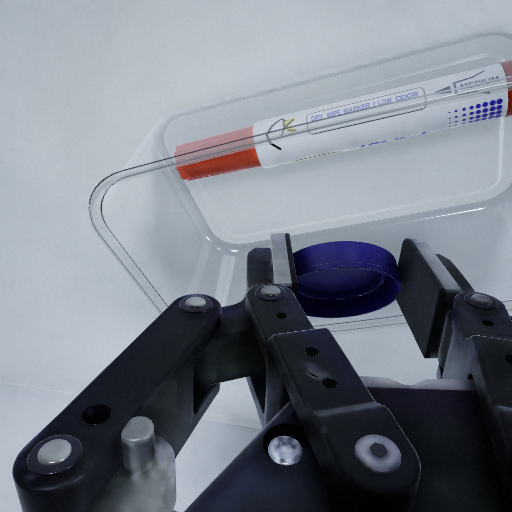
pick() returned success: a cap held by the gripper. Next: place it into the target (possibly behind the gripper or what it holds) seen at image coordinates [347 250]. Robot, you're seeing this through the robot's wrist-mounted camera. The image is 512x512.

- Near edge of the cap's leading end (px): (333, 240)
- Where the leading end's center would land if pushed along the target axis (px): (334, 242)
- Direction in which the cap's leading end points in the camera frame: [0.00, -0.87, 0.49]

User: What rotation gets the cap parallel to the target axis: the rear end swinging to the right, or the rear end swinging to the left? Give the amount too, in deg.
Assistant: 1° left

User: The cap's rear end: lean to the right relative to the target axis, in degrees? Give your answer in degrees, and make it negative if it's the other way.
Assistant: 1
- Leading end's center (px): (336, 270)
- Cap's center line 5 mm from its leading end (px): (337, 283)
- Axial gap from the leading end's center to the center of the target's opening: 13.5 mm

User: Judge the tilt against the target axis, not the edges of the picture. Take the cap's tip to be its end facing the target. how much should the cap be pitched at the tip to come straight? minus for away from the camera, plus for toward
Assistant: -13°

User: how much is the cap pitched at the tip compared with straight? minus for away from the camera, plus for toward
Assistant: +13°

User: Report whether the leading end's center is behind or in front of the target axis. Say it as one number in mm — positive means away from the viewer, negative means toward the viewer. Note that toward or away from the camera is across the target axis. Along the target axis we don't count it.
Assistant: -5.1
